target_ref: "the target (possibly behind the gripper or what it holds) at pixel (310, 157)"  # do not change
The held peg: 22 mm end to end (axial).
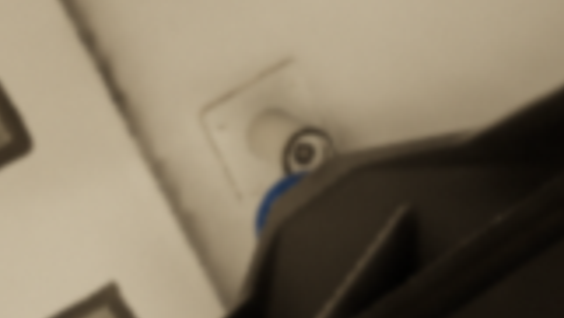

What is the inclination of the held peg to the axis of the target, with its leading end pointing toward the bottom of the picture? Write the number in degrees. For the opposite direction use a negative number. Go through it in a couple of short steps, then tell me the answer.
Leading end at (305, 221)
10 mm back along its center line: (329, 241)
If it were straight, that would be at (335, 242)
The difference has a component of 1.6 px toward the top of the picture
At about 7.29 px/mm, that's 1.6 / 7.29 = 0.2 mm
Its rear end leans asin(0.2 / 10) = 1° that way, so its leading end points toward the bottom of the picture
=> 1

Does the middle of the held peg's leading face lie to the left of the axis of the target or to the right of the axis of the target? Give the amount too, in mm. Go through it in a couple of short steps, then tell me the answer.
Leading end at (305, 221), target at (310, 157)
Gap along the axis ≈ 13.5 mm
Pushed straight on, it lands at (268, 196)
Its miss has a component of 42.6 px left
Scale that way ≈ 6.41 px/mm
Offset = 42.6 / 6.41 = 6.6 mm
=> left, 6.6 mm

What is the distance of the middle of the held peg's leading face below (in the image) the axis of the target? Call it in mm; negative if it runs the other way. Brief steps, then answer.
Leading end at (305, 221), target at (310, 157)
Gap along the axis ≈ 13.5 mm
Pushed straight on, it lands at (268, 196)
Its miss has a component of 34.4 px toward the bottom of the picture
Scale that way ≈ 6.63 px/mm
Offset = 34.4 / 6.63 = 5.2 mm
=> 5.2

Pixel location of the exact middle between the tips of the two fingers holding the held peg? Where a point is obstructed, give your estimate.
(347, 214)

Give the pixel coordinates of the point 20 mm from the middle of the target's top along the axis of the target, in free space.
(370, 192)

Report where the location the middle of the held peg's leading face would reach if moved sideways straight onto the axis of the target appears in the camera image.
(349, 180)
